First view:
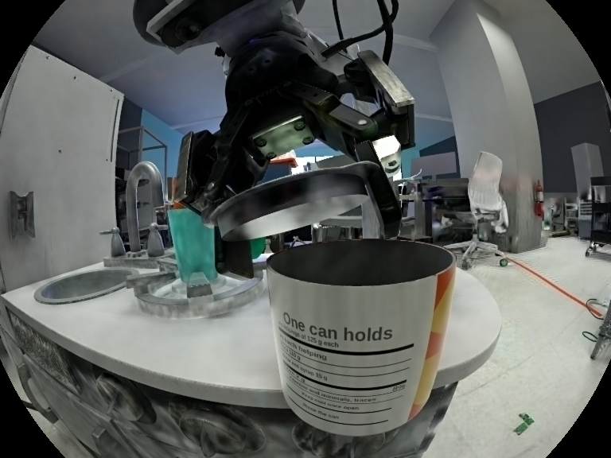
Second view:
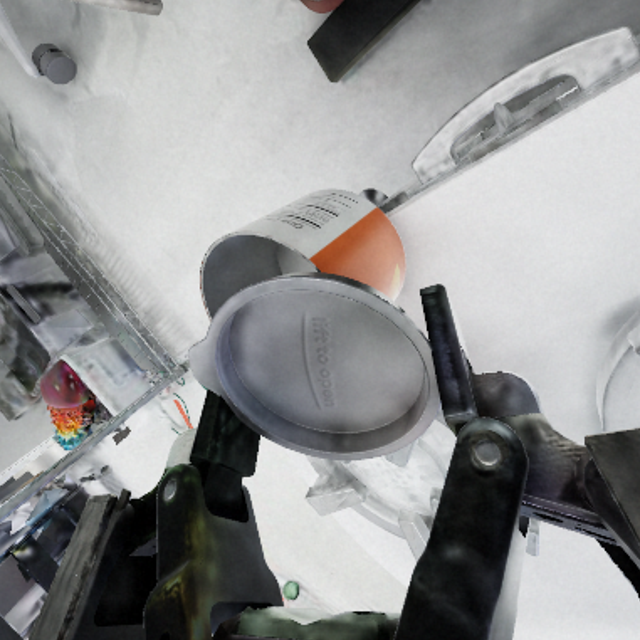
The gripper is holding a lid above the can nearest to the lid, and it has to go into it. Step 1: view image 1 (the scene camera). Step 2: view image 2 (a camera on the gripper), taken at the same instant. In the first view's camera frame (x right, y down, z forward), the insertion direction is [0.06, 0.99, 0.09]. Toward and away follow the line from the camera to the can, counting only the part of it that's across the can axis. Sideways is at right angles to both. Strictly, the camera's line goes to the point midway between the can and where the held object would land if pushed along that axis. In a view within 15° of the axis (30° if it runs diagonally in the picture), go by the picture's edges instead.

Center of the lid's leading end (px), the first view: (296,220)
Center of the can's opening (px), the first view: (361,254)
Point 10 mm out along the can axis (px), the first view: (360,225)
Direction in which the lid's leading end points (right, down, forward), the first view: [0.28, 0.96, -0.09]
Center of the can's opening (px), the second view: (269,317)
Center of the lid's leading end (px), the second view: (323,362)
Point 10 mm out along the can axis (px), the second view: (251,333)
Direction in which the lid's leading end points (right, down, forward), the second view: [0.19, -0.48, 0.86]
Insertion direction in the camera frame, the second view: [0.46, -0.43, 0.77]
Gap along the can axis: 12 mm
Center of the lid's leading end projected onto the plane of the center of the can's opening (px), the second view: (341,339)
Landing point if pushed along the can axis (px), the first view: (298,249)

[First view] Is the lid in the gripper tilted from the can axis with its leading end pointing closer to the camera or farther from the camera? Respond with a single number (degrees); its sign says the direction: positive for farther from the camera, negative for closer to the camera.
-9

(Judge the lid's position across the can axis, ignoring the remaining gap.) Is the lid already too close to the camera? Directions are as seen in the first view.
No

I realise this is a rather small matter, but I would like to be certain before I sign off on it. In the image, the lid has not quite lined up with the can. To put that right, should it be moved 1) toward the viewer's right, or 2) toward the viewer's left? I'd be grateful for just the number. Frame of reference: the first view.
1

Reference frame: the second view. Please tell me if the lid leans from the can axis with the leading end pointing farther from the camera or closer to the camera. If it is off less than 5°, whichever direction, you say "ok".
Farther

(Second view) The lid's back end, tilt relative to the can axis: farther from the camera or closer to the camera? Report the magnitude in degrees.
10° closer
